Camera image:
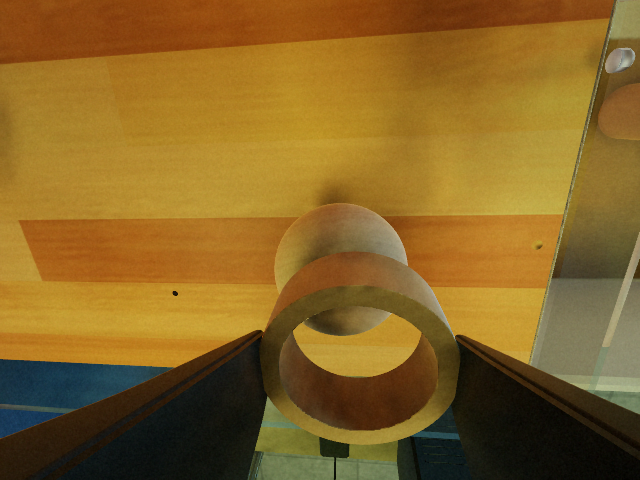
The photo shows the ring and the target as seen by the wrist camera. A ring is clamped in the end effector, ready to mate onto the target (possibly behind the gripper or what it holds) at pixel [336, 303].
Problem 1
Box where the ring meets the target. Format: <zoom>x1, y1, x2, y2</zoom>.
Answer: <zoom>230, 130, 520, 420</zoom>
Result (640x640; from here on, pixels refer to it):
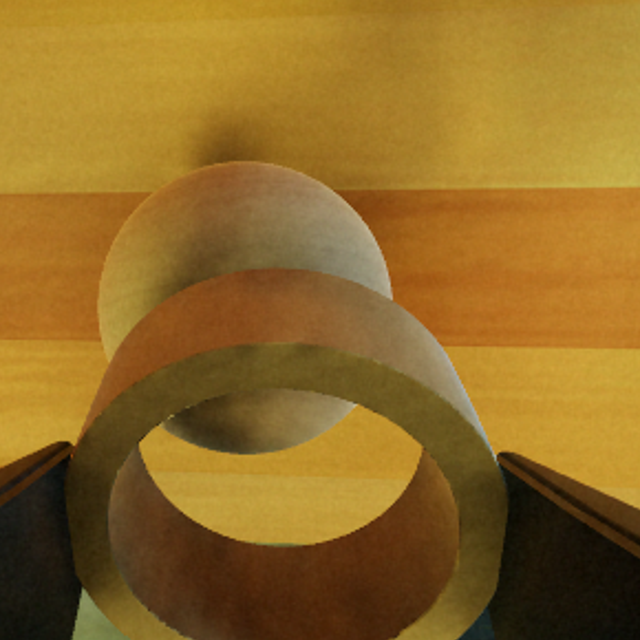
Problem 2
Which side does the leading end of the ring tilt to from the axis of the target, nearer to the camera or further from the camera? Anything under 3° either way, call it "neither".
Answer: neither
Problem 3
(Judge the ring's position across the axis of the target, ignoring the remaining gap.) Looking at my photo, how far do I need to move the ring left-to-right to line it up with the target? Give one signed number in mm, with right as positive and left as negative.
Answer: -5.2 mm
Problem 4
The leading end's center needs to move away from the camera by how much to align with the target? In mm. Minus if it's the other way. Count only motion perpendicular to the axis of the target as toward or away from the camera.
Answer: -4.3
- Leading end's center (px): (277, 435)
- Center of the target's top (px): (234, 381)
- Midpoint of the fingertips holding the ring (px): (268, 476)
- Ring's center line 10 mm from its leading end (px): (278, 497)
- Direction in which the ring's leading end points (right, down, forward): [0.09, -0.36, 0.93]
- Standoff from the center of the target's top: 3.5 mm
